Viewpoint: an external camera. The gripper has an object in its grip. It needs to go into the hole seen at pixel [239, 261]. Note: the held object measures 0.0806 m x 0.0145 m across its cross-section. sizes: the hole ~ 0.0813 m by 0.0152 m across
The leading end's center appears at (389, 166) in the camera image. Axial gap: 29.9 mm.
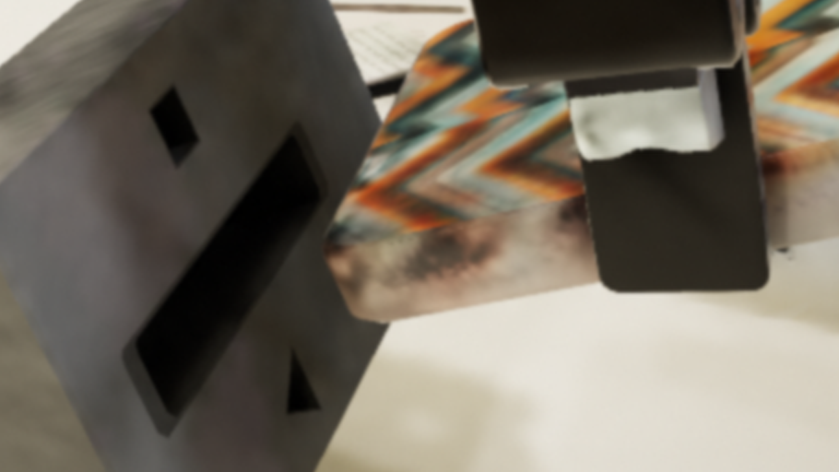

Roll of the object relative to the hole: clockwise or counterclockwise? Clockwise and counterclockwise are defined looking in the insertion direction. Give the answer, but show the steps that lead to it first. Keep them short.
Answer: Across its leading end, its midline runs from (373, 131) to (405, 201)
Matched to the hole, that would run from (374, 129) to (404, 202)
So it's rolled about 5° counterclockwise
So: Counterclockwise
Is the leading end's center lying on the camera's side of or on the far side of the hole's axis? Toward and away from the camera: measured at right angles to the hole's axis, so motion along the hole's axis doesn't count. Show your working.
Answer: Leading end at (389, 166), hole at (239, 261)
Gap along the axis ≈ 29.9 mm
Pushed straight in, it lands at (242, 206)
Its miss has a component of 17.4 px away from the camera
Scale that way ≈ 2.62 px/mm
Offset = 17.4 / 2.62 = 6.6 mm
So: Far side
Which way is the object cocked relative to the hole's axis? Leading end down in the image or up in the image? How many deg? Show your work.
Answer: Leading end at (389, 166)
50 mm back along its center line: (676, 95)
If it were straight, that would be at (676, 89)
The difference has a component of 6.9 px down in the image
At about 6.36 px/mm, that's 6.9 / 6.36 = 1.1 mm
Its tail end leans asin(1.1 / 50) = 1° that way, so its leading end points up in the image
So: Up, 1 degree
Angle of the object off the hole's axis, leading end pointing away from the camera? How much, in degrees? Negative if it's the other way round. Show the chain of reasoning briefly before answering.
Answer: Leading end at (389, 166)
50 mm back along its center line: (676, 95)
If it were straight, that would be at (676, 89)
The difference has a component of 0.9 px towards the camera
At about 1.47 px/mm, that's 0.9 / 1.47 = 0.6 mm
Its tail end leans asin(0.6 / 50) = 1° that way, so its leading end points away from the camera
So: 1
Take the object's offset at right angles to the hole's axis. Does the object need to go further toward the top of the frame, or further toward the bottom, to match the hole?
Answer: Further toward the bottom
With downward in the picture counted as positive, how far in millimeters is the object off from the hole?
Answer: -9.5 mm
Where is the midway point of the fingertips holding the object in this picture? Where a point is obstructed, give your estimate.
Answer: (719, 185)
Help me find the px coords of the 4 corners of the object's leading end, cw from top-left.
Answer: (423, 35), (452, 99), (348, 325), (311, 250)
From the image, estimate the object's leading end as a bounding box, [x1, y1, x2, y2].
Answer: [311, 35, 452, 325]
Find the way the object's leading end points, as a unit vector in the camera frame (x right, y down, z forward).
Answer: [-0.82, 0.21, 0.53]
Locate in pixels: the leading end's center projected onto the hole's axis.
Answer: (389, 223)
